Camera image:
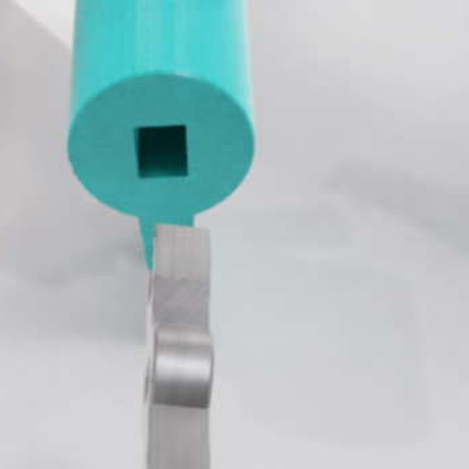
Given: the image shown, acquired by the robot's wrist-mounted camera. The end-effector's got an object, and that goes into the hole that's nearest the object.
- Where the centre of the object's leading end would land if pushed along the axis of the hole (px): (176, 115)
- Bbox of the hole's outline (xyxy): [133, 124, 188, 178]
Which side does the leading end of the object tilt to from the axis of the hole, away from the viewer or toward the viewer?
Away
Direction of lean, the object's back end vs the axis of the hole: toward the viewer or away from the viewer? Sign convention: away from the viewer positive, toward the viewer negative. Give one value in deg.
-6
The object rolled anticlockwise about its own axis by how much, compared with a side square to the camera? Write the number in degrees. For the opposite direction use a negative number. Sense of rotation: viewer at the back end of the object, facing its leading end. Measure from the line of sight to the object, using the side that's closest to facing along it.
-7
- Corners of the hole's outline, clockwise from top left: (133, 127), (185, 124), (188, 176), (138, 178)
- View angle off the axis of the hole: 42°
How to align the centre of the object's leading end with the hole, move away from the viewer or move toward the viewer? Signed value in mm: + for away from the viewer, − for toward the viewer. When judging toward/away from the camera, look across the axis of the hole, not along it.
+9.8
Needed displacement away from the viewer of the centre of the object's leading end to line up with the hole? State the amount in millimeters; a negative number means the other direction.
+9.8
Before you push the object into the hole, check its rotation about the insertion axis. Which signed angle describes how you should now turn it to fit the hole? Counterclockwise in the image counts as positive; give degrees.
+10°
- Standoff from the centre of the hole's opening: 37.4 mm
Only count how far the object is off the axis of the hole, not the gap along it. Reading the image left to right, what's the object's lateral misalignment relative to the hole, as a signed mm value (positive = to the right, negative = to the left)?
+3.2 mm
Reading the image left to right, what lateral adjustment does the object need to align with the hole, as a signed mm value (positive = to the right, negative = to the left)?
-3.2 mm
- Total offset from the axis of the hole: 10.3 mm
